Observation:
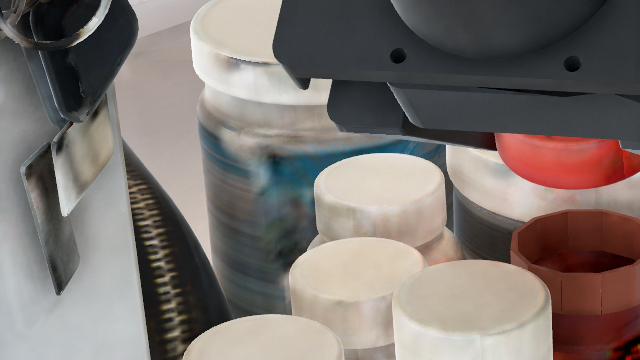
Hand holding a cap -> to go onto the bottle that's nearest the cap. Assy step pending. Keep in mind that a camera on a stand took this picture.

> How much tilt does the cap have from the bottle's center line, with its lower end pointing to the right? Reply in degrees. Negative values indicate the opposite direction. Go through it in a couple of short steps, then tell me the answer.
Lower end at (582, 136)
10 mm back along its center line: (578, 107)
If it were straight, that would be at (581, 103)
The difference has a component of 2.7 px to the left
At about 3.75 px/mm, that's 2.7 / 3.75 = 0.7 mm
Its top leans asin(0.7 / 10) = 4° that way, so its lower end points to the right
=> +4
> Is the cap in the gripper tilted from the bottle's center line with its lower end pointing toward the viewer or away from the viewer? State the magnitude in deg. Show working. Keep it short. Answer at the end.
Lower end at (582, 136)
10 mm back along its center line: (578, 107)
If it were straight, that would be at (581, 103)
The difference has a component of 3.4 px toward the viewer
At about 1.47 px/mm, that's 3.4 / 1.47 = 2.3 mm
Its top leans asin(2.3 / 10) = 13° that way, so its lower end points away from the viewer
=> away, 13 degrees
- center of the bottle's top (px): (583, 241)
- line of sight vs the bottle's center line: 63 degrees
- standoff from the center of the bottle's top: 32.2 mm
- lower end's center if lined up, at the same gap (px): (581, 136)
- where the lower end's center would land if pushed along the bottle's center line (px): (584, 242)
